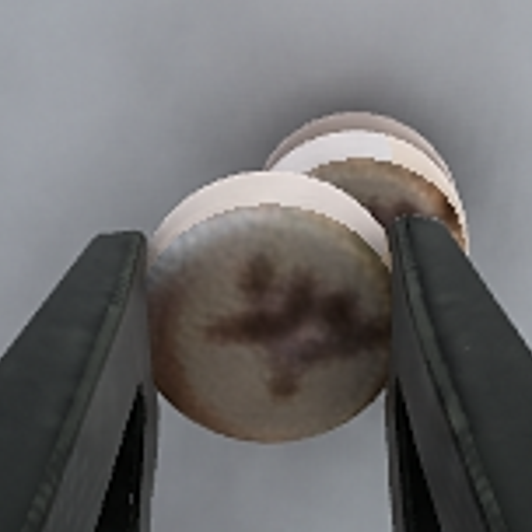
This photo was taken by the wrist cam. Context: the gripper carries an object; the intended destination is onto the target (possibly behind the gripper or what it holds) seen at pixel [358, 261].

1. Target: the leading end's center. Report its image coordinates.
(270, 288)
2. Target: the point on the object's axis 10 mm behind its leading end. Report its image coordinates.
(269, 332)
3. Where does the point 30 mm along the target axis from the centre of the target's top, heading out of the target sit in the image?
(381, 402)
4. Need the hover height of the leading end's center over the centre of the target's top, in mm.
15.8
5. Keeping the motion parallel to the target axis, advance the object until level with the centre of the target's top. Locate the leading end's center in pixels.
(270, 225)
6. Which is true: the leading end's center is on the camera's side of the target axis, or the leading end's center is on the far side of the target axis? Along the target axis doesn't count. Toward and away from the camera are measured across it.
camera's side
